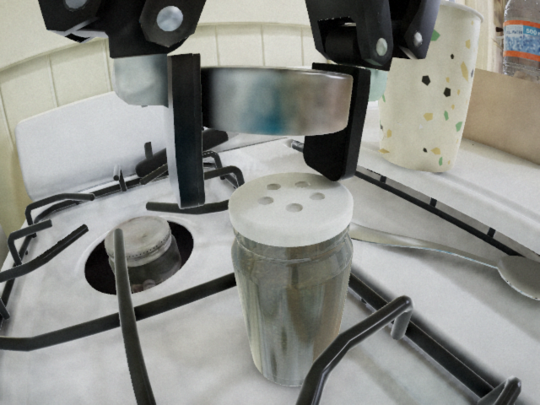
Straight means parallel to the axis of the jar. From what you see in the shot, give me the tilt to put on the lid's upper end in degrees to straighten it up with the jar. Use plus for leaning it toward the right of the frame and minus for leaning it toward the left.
-6°
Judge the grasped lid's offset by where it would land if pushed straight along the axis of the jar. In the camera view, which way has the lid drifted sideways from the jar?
To the left
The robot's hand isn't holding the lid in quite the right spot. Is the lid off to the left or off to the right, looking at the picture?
It's off to the left.
